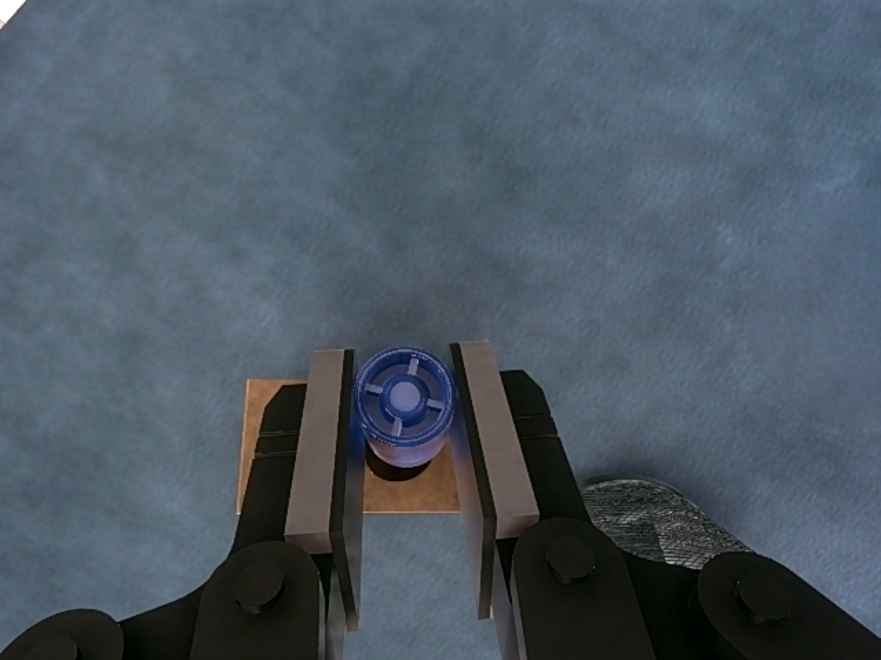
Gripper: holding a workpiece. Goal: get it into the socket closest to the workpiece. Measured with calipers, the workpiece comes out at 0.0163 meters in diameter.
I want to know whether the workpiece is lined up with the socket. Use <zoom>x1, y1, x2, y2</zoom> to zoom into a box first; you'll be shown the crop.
<zoom>340, 340, 530, 530</zoom>
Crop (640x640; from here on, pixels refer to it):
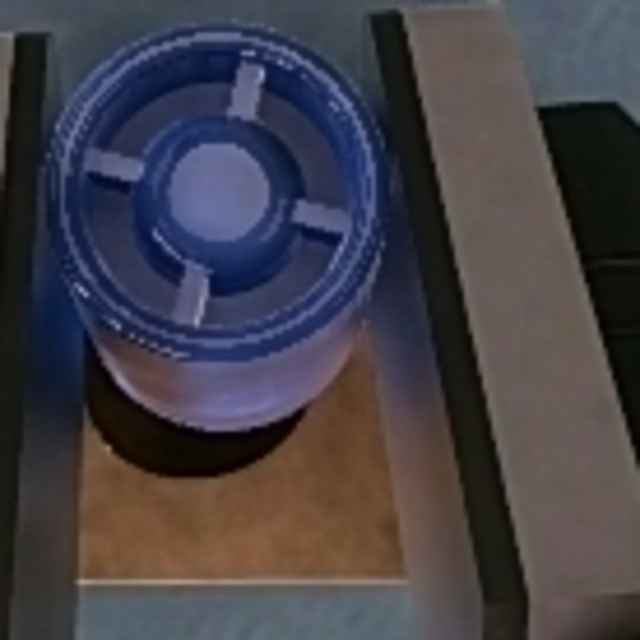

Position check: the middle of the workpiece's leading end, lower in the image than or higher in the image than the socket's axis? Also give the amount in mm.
higher, 1.6 mm

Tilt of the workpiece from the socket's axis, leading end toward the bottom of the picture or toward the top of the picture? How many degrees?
down, 2 degrees

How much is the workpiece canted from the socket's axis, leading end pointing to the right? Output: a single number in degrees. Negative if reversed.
1

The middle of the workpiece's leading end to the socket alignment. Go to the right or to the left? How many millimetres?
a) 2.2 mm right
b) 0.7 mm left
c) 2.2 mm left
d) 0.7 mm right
c
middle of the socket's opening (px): (193, 343)
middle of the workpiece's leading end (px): (225, 288)
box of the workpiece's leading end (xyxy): [86, 152, 365, 430]
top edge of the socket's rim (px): (195, 211)
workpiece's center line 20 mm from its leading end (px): (220, 225)
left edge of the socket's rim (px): (60, 342)
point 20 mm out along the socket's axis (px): (187, 311)
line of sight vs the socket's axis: 5 degrees
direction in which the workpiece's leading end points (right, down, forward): [-0.04, 0.30, 0.95]
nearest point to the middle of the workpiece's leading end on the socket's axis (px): (188, 316)
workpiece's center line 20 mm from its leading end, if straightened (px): (225, 241)
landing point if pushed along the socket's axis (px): (226, 318)
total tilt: 2 degrees
